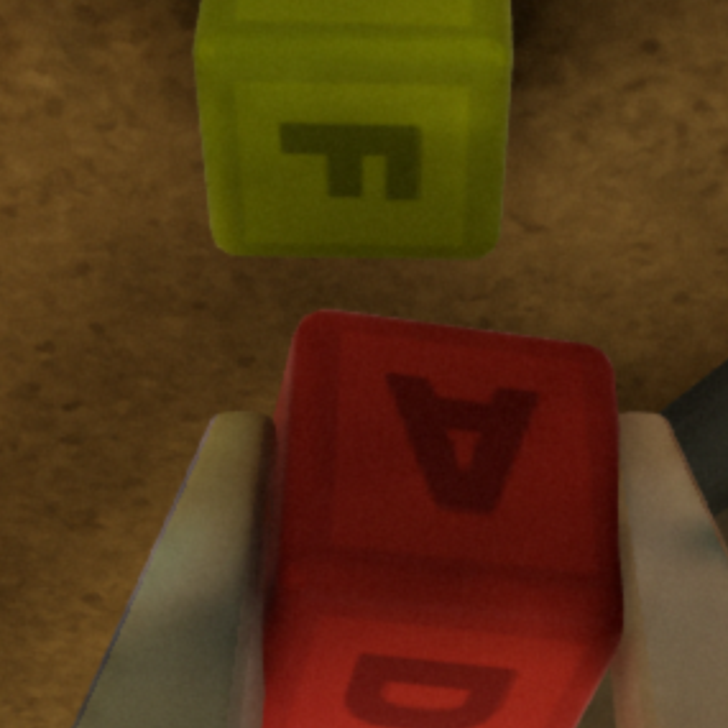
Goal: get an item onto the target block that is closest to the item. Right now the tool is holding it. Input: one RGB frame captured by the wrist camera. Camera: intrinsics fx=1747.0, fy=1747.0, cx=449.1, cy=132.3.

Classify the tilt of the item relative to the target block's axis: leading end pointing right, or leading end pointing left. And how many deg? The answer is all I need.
0 degrees
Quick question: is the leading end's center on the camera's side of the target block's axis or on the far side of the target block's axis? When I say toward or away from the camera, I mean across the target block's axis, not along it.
far side
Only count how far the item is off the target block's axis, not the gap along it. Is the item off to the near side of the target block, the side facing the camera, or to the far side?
far
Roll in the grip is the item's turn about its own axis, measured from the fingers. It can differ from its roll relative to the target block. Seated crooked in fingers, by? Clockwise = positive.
+11°
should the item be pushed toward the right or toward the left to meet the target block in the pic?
toward the left
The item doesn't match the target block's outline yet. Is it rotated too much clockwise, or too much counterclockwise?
It's rotated too much clockwise.
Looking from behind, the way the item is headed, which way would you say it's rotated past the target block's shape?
Clockwise.
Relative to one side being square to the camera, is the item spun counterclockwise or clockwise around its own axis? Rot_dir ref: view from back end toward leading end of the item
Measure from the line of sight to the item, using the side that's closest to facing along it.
clockwise
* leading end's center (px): [428, 410]
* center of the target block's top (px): [353, 168]
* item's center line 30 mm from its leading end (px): [428, 655]
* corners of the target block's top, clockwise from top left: [197, 56], [504, 62], [491, 267], [217, 262]
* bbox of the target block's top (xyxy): [197, 56, 504, 267]
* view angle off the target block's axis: 45 degrees
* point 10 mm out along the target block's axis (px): [349, 233]
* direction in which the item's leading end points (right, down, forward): [-0.01, -0.69, 0.72]
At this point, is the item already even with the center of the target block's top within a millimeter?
no
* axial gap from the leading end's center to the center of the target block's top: 1.9 cm
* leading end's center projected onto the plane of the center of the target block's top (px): [430, 283]
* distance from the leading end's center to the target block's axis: 2.1 cm
